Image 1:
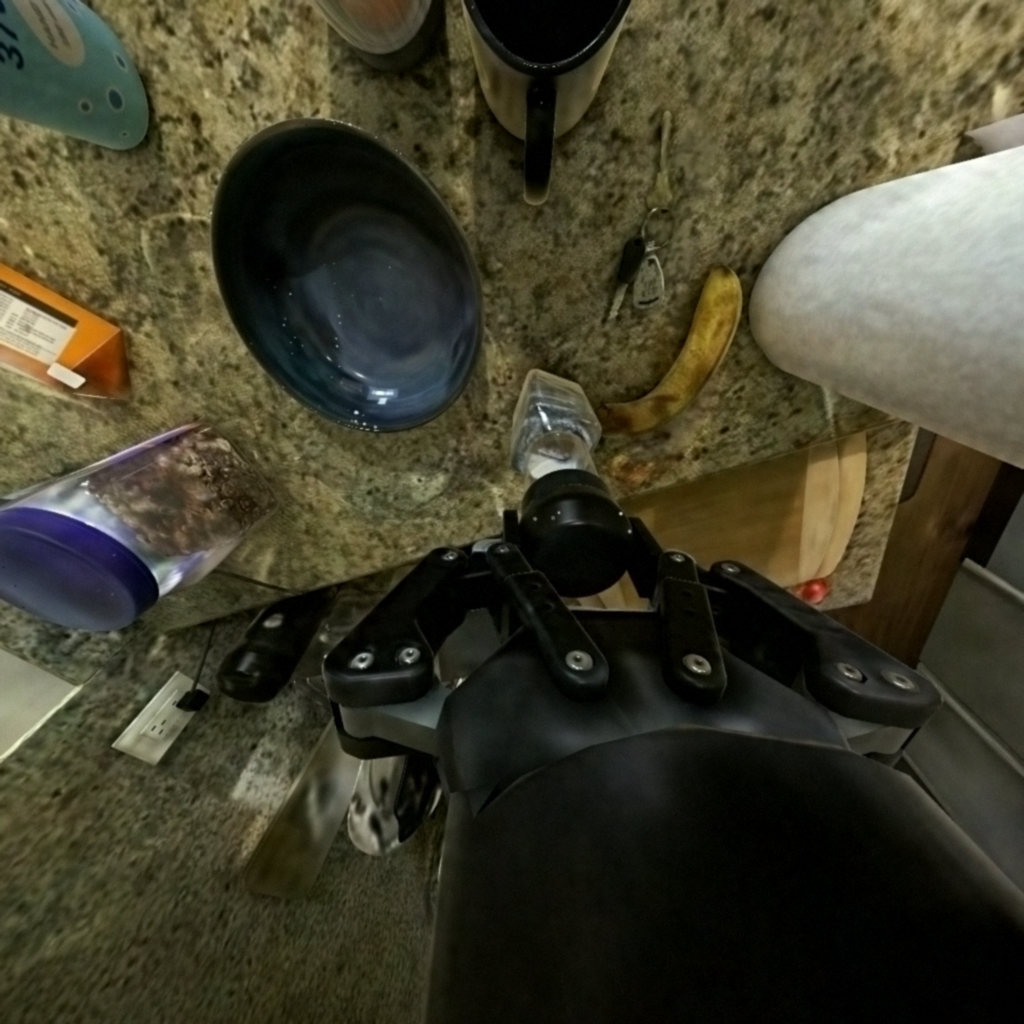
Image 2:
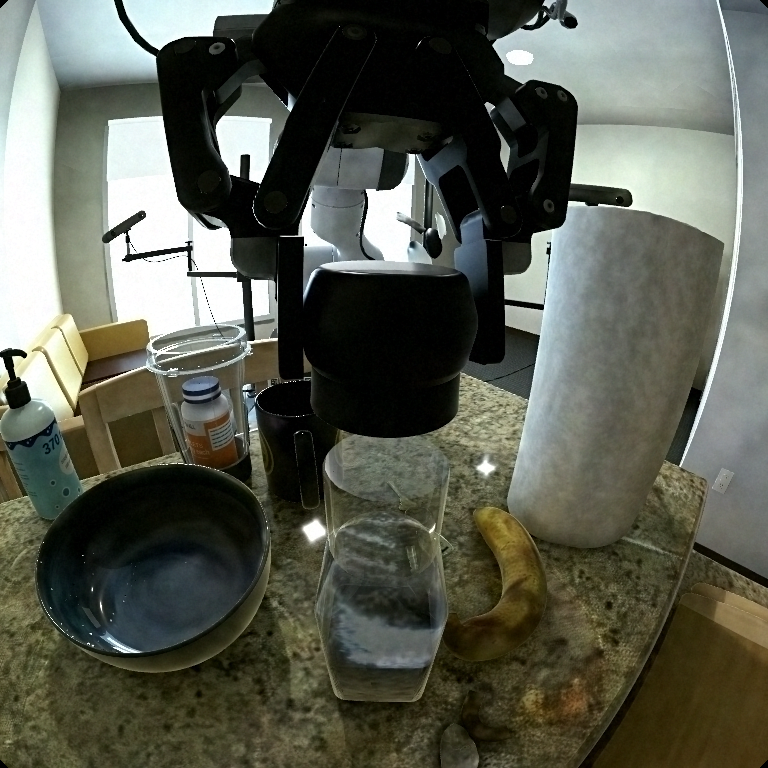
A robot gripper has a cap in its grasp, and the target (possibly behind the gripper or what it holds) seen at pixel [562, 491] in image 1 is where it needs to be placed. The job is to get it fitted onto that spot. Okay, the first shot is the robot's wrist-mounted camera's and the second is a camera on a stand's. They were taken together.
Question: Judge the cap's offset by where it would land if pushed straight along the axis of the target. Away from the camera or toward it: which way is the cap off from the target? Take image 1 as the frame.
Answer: toward
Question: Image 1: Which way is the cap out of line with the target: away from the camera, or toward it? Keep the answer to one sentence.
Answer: It is out of line toward the camera.
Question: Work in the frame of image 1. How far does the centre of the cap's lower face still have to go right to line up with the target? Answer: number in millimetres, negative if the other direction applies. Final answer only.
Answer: 0
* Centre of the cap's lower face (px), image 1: [566, 508]
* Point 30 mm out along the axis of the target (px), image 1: [567, 522]
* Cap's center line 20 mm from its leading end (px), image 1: [571, 532]
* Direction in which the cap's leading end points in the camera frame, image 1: [0.02, -0.58, 0.82]
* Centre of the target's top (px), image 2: [386, 461]
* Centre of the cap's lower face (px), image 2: [384, 399]
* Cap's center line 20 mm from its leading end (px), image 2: [387, 339]
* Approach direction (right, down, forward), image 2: [-0.02, 0.92, 0.39]
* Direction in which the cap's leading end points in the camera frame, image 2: [-0.04, 0.91, 0.40]
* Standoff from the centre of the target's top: 22 mm
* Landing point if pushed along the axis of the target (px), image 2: [383, 456]
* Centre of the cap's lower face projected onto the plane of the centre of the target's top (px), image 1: [562, 487]
